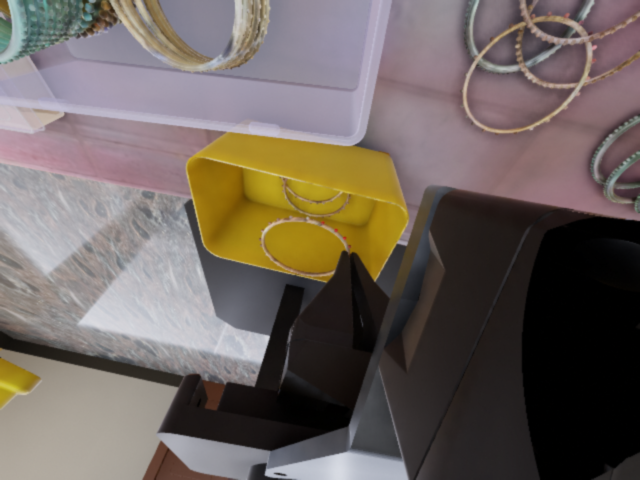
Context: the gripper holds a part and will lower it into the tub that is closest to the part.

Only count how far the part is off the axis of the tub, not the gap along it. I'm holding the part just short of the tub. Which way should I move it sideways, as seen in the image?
Left.

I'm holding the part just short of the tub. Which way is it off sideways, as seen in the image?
Right.

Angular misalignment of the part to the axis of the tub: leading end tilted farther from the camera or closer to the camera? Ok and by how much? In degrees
Closer, 5 deg

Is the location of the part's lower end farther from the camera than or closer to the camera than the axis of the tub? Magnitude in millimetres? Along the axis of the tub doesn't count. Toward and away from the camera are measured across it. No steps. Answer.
0 mm

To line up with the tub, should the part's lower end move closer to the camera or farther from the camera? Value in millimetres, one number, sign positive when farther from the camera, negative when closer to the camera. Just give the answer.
0

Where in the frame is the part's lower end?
(305, 248)

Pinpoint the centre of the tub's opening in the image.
(292, 234)

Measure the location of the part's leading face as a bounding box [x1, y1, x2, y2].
[260, 214, 352, 274]

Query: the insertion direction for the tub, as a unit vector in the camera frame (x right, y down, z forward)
[0.15, -0.69, 0.71]

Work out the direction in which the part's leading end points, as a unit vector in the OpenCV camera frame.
[0.17, -0.75, 0.64]

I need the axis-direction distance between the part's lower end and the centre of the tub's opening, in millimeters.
9 mm

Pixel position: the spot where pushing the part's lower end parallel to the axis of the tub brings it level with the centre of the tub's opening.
(308, 238)
